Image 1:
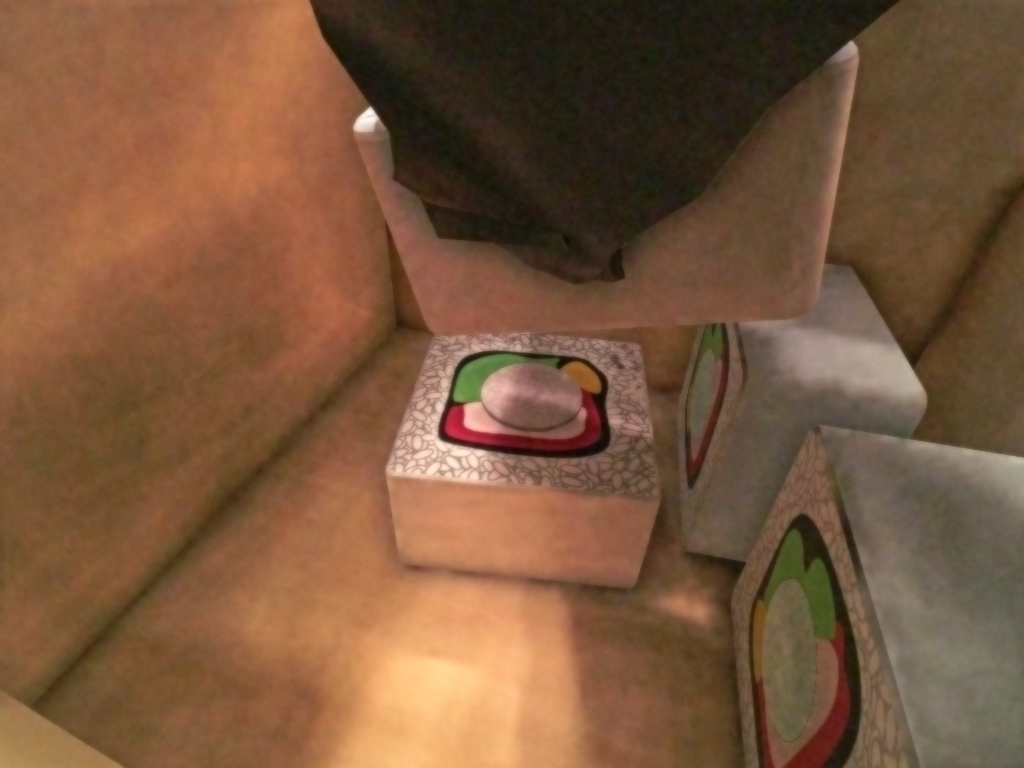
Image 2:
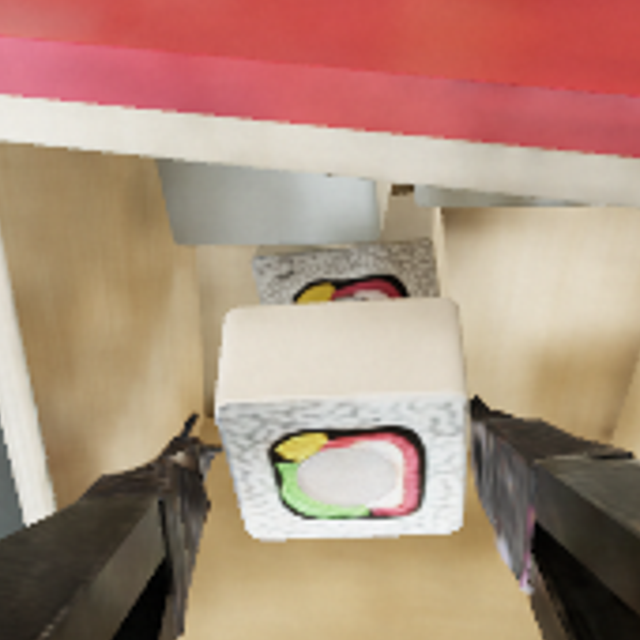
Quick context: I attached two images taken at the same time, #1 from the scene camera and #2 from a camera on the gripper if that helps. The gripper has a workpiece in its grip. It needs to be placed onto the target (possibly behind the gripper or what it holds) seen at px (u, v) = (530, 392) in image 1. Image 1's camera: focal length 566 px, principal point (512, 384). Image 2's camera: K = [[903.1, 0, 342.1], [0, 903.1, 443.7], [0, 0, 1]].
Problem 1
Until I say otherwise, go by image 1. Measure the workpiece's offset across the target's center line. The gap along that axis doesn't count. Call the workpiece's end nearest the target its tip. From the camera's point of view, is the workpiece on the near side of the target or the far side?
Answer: The near side.
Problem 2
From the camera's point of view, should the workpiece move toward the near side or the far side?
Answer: Toward the far side.
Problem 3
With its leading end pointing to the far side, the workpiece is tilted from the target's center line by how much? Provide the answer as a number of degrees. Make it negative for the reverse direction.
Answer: 5
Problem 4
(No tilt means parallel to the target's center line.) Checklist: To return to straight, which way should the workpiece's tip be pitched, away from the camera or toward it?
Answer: The tip should be pitched 5° toward the camera.
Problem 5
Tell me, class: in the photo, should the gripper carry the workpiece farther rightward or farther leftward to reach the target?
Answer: It should carry it farther leftward.
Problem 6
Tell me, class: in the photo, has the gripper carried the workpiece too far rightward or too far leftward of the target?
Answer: It has carried it too far rightward.
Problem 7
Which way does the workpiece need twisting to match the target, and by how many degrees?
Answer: Counterclockwise, 8°
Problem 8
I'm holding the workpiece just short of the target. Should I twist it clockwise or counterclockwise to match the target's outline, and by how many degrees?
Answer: Counterclockwise, 8 degrees.
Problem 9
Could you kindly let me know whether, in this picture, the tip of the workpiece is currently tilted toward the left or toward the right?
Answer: The tip is tilted toward the right.
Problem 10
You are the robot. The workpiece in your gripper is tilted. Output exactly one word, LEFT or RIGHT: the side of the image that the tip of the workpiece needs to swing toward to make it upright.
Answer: LEFT
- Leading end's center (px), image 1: (616, 240)
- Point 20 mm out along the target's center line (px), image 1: (538, 275)
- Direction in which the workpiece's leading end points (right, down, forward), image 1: [0.22, 0.73, 0.65]
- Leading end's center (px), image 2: (347, 373)
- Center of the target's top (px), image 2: (353, 332)
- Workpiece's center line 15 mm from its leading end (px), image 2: (348, 443)
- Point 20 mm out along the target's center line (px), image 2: (341, 391)
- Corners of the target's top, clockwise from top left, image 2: (244, 262), (431, 240), (454, 396), (286, 409)
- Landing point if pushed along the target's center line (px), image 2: (364, 291)
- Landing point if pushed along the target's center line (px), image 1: (589, 413)
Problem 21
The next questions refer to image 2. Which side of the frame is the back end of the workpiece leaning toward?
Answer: Right
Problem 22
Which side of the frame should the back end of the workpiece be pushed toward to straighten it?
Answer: Left
